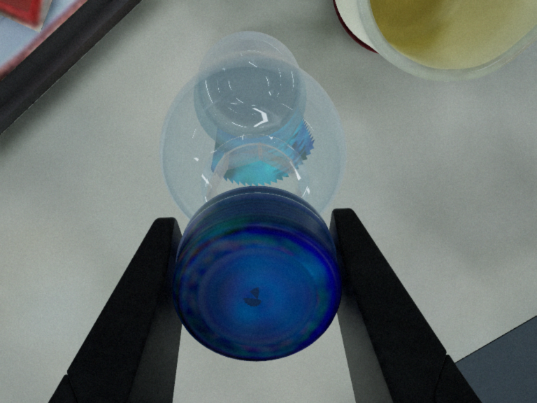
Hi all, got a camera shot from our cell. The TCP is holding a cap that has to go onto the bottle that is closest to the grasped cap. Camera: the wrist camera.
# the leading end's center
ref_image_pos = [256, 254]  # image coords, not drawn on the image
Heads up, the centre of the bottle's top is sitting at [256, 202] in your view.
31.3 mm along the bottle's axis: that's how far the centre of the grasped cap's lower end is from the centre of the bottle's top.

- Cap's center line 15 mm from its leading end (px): [257, 297]
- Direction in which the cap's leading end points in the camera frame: [-0.03, -0.41, 0.91]
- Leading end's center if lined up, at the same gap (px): [259, 262]
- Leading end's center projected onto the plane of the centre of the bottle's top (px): [254, 196]

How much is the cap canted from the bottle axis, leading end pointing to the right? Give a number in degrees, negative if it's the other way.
1

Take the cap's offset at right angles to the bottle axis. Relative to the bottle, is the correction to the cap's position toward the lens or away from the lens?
Away from the lens

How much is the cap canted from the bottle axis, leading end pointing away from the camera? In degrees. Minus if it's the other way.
0
